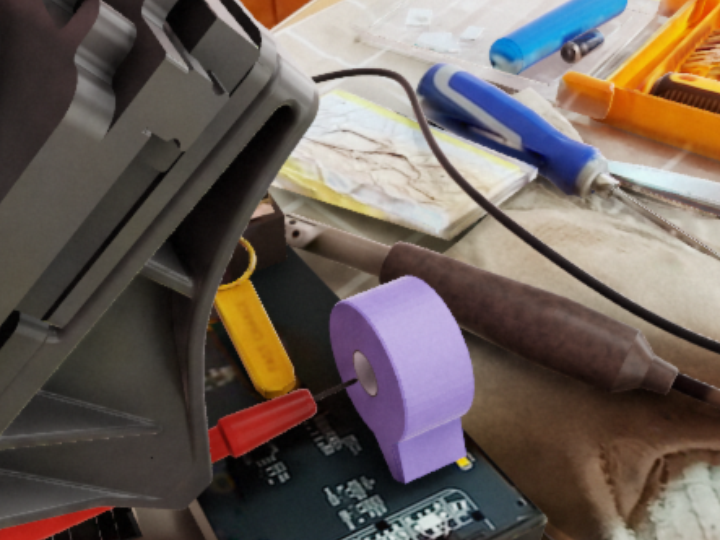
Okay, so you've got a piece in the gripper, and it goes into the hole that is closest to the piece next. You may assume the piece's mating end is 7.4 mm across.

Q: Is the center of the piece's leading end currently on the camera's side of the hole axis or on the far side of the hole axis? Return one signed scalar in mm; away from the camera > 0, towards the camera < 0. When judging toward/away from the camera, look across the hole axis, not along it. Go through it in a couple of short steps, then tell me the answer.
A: Leading end at [360, 378], hole at [365, 373]
Gap along the axis ≈ 1.0 mm
Pushed straight in, it lands at [363, 376]
Its miss has a component of 2.5 px away from the camera
Scale that way ≈ 1.4 px/mm
Offset = 2.5 / 1.4 = 1.8 mm
Final answer: 1.8
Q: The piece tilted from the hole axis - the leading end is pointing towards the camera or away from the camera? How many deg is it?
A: towards, 9°
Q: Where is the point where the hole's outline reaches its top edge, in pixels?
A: [356, 352]
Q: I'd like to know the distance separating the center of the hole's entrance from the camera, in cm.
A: 21.7 cm
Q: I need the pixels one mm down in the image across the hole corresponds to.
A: 4.1
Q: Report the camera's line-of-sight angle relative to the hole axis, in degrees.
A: 70°
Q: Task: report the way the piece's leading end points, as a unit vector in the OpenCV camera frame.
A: [0.91, -0.41, 0.08]
